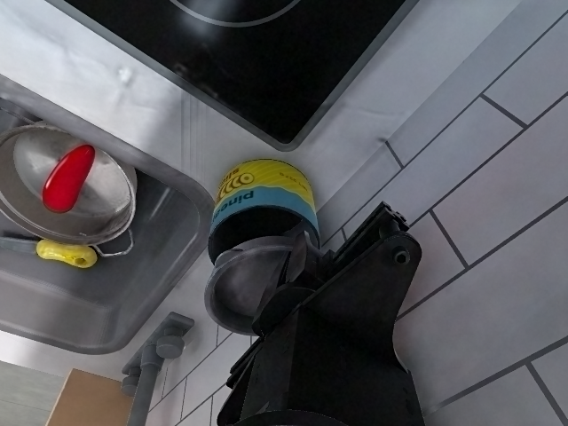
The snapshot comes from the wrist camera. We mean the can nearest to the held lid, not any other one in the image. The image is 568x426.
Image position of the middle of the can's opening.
[265, 250]
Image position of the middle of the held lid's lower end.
[266, 279]
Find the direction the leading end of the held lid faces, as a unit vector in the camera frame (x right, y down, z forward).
[-0.19, -0.57, 0.80]
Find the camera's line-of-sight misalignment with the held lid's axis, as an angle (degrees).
46 degrees
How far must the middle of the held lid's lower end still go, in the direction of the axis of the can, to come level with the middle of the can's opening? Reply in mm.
18.8 mm
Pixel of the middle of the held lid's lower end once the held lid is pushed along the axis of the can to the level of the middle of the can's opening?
[266, 254]
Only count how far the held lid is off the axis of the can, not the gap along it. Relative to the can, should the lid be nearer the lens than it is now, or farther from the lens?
Nearer
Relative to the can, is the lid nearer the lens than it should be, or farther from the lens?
Farther
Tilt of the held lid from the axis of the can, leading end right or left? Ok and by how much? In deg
Left, 9 degrees
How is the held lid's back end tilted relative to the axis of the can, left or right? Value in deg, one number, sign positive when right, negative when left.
9
